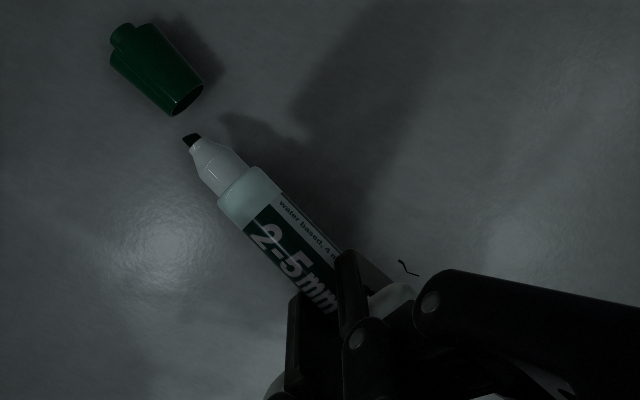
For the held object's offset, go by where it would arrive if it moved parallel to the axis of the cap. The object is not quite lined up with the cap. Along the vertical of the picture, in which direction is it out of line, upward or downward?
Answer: Downward
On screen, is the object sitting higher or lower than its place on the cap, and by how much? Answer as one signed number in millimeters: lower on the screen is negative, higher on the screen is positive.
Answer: -8.2 mm
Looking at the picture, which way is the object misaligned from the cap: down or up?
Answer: Down
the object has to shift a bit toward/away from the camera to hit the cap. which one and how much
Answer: away, 3.3 mm
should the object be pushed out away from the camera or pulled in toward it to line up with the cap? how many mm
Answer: pushed out away from the camera, 3.3 mm
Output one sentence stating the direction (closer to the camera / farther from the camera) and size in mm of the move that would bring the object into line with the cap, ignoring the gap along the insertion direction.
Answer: Move it 3.3 mm farther from the camera.
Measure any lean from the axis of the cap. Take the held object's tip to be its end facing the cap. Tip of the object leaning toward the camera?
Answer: No
